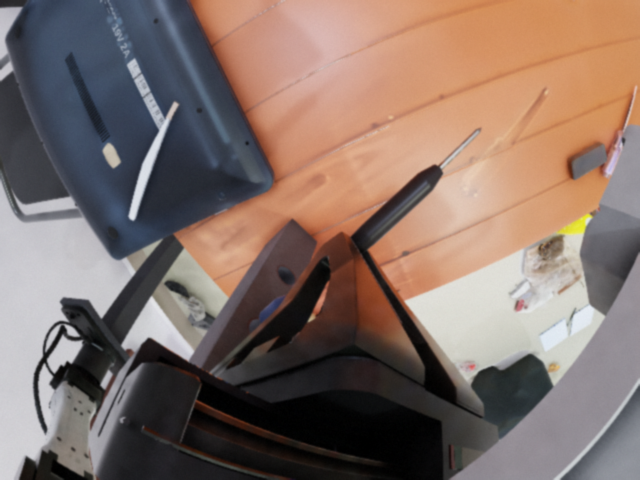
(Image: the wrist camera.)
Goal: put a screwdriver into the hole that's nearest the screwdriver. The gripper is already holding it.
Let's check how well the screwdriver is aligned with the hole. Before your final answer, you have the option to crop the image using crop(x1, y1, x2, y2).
crop(220, 280, 320, 380)
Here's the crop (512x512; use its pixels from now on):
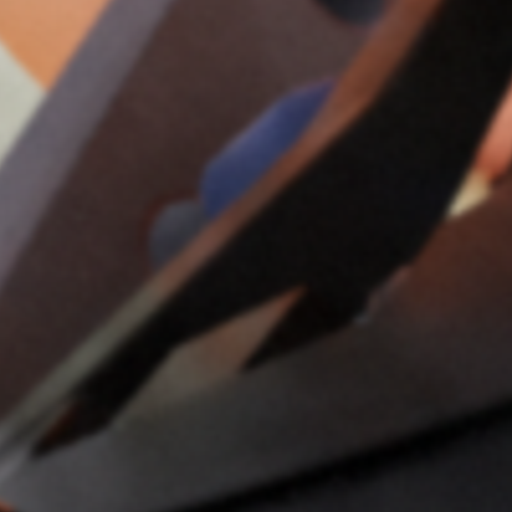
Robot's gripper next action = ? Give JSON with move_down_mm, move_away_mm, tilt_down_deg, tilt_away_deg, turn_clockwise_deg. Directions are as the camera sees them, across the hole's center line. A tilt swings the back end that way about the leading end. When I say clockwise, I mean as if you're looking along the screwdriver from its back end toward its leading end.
{"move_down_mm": 1.8, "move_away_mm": -0.2, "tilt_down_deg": 3, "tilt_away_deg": -7, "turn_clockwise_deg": 0}
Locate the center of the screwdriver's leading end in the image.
(244, 221)
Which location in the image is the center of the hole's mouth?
(211, 267)
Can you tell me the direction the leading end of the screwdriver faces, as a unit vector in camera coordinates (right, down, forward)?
[-0.69, 0.66, 0.29]
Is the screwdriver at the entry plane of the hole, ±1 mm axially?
No
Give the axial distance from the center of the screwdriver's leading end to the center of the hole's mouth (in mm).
7.3
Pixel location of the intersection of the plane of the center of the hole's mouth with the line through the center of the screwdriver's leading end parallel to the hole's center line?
(201, 252)
